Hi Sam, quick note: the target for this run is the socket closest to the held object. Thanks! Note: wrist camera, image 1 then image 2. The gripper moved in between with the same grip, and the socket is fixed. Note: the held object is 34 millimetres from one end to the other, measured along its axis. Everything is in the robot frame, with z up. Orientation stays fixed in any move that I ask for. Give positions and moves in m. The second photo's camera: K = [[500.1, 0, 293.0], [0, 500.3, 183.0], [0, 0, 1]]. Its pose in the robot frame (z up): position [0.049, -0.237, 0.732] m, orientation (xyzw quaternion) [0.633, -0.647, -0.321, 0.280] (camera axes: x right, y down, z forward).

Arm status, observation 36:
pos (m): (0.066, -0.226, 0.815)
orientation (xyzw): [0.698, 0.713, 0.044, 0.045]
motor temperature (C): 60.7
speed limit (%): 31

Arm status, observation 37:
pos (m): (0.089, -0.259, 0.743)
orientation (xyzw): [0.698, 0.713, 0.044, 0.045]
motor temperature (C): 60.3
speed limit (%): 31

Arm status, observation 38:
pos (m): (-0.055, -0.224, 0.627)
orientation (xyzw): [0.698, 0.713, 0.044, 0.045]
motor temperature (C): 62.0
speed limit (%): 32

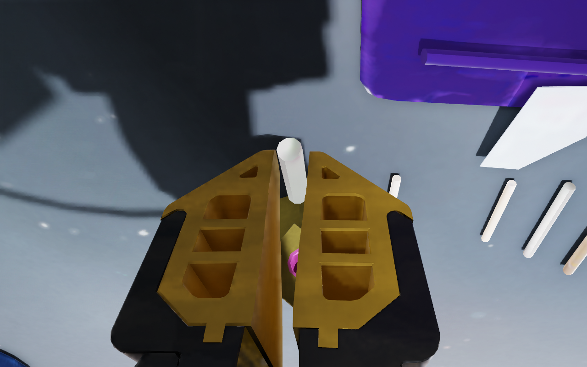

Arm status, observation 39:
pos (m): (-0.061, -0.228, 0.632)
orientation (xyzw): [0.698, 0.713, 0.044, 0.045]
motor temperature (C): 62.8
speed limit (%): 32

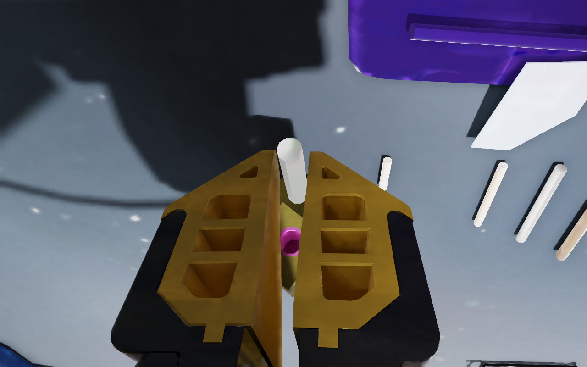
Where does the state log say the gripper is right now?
(-0.061, -0.228, 0.632)

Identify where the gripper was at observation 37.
(0.089, -0.259, 0.743)

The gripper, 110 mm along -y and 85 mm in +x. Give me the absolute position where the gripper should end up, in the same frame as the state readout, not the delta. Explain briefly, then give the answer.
Now at (-0.061, -0.228, 0.632)
Move by (0.085, -0.110, 0.000)
x: -0.061 + 0.085 = 0.024
y: -0.228 - 0.110 = -0.338
z: 0.632 + 0.000 = 0.632
So: (0.024, -0.338, 0.632)

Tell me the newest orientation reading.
[0.698, 0.713, 0.044, 0.045]
